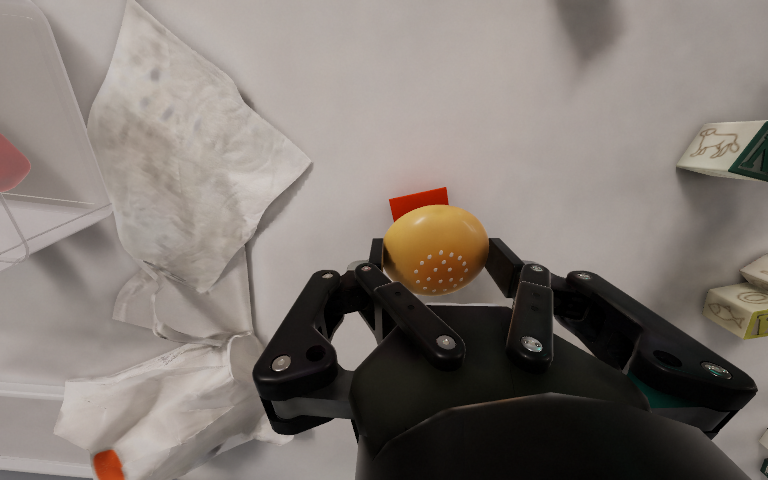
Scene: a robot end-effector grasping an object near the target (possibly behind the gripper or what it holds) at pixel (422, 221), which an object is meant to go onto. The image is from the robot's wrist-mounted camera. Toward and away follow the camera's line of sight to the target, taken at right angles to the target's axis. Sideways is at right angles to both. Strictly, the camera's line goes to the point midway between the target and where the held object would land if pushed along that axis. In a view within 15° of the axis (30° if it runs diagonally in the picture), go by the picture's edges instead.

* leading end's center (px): (433, 252)
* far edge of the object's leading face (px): (444, 287)
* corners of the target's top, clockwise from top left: (388, 199), (447, 186), (454, 242), (400, 252)
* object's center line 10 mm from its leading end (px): (435, 261)
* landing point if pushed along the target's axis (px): (431, 247)
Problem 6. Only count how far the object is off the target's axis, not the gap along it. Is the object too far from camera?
Yes
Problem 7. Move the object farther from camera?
No
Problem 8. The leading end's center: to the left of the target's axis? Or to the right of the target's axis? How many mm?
right, 0.8 mm
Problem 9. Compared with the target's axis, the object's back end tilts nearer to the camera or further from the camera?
further
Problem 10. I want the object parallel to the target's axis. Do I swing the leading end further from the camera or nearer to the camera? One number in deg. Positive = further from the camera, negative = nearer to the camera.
11
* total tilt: 11 deg
